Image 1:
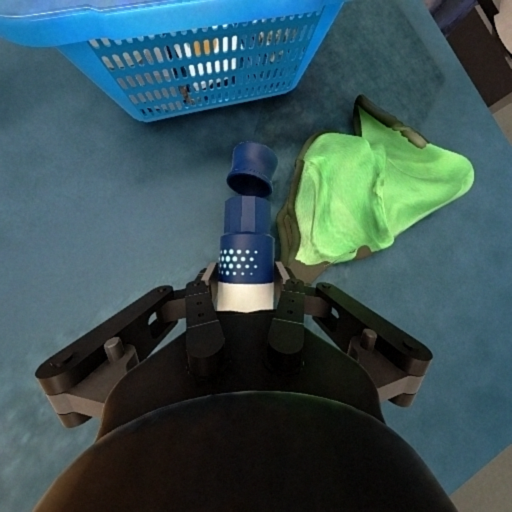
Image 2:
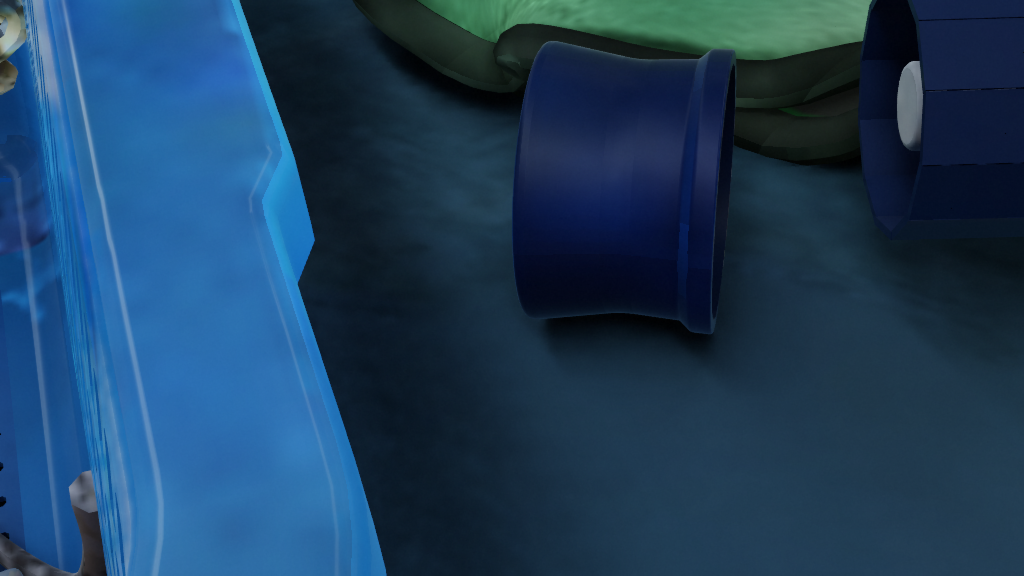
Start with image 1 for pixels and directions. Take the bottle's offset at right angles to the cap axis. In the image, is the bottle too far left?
No
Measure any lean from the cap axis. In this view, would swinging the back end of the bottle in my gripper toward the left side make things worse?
No
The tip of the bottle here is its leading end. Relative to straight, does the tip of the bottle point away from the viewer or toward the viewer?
toward
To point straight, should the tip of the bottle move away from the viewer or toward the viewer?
away
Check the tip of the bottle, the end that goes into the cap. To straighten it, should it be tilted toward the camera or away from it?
Away from it
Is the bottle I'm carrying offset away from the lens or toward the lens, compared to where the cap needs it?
It's offset toward the lens.
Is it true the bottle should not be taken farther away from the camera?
No
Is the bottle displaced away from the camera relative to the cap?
No
